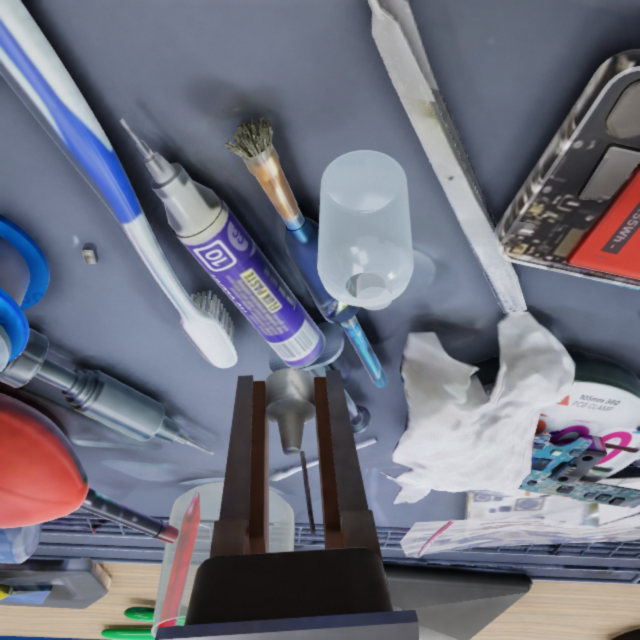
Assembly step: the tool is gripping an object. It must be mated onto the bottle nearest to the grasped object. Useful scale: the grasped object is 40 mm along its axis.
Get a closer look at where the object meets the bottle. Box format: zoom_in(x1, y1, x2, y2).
zoom_in(130, 200, 480, 550)
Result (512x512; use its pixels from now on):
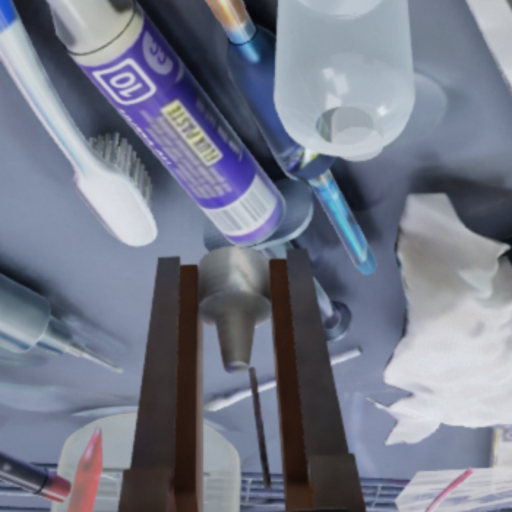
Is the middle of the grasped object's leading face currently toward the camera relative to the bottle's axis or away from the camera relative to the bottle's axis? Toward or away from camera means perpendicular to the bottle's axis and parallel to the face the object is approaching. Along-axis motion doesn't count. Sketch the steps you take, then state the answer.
Leading end at (234, 267), bottle at (357, 144)
Gap along the axis ≈ 23.6 mm
Pushed straight on, it lands at (240, 165)
Its miss has a component of 21.4 px away from the camera
Scale that way ≈ 3.5 px/mm
Offset = 21.4 / 3.5 = 6.1 mm
Final answer: Away
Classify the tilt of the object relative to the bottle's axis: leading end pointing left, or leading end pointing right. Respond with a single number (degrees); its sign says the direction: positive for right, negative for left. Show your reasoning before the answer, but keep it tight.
Leading end at (234, 267)
30 mm back along its center line: (237, 425)
If it were straight, that would be at (226, 425)
The difference has a component of 10.9 px right
At about 6.38 px/mm, that's 10.9 / 6.38 = 1.7 mm
Its tail end leans asin(1.7 / 30) = 3° that way, so its leading end points left
Final answer: -3
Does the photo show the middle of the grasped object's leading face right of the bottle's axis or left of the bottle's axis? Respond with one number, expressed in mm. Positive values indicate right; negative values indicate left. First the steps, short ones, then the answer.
Leading end at (234, 267), bottle at (357, 144)
Gap along the axis ≈ 23.6 mm
Pushed straight on, it lands at (240, 165)
Its miss has a component of 117.8 px left
Scale that way ≈ 5.32 px/mm
Offset = 117.8 / 5.32 = 22.1 mm
Final answer: -22.1
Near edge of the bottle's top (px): (359, 126)
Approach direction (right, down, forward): [0.02, -0.77, 0.64]
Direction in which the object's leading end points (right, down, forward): [-0.04, -0.76, 0.64]
